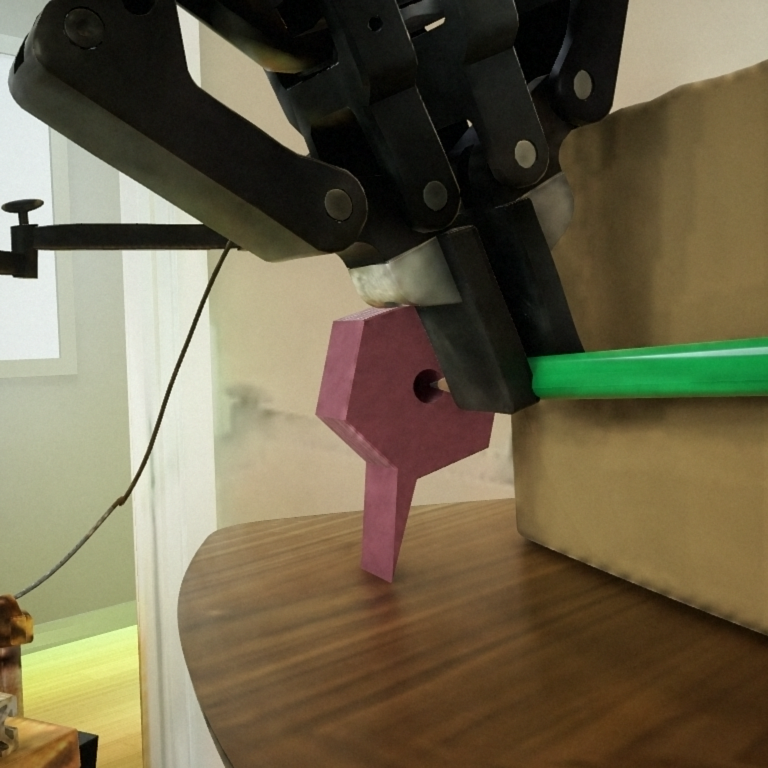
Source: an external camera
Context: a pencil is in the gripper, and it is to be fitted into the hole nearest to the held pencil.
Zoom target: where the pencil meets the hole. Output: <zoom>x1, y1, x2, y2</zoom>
<zoom>390, 350, 490, 450</zoom>
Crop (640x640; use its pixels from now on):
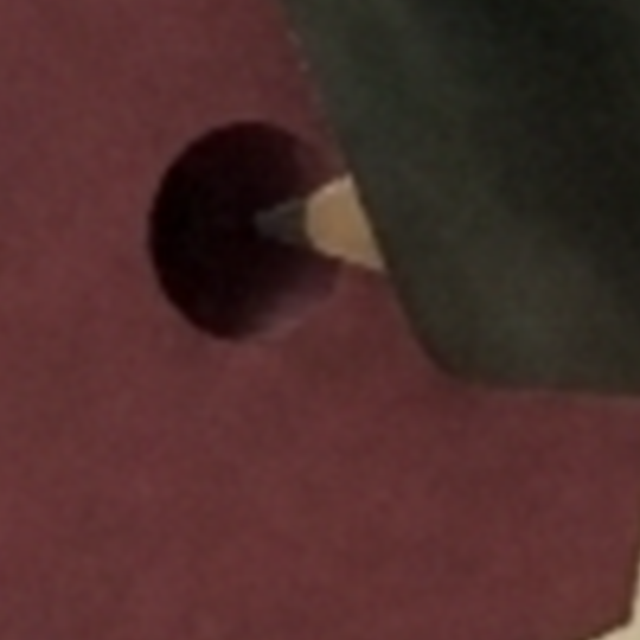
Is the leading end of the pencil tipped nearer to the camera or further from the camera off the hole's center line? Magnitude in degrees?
Further, 2°
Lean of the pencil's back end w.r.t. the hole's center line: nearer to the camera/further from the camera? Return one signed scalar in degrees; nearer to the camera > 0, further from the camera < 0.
+2
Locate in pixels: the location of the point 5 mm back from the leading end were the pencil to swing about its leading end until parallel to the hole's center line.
(326, 231)
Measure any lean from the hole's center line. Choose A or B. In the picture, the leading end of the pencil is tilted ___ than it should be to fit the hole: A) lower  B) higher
A
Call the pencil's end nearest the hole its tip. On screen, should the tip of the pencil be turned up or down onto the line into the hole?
up
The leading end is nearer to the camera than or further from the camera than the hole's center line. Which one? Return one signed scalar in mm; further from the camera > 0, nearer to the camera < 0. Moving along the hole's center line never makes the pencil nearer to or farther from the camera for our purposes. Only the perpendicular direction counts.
-0.4
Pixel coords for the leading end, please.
(258, 224)
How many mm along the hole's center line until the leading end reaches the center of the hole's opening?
1.4 mm
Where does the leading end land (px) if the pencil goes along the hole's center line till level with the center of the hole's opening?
(240, 222)
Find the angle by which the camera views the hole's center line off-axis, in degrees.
30°
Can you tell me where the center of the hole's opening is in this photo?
(248, 232)
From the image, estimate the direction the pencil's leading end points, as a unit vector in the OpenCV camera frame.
[-0.43, 0.03, 0.90]
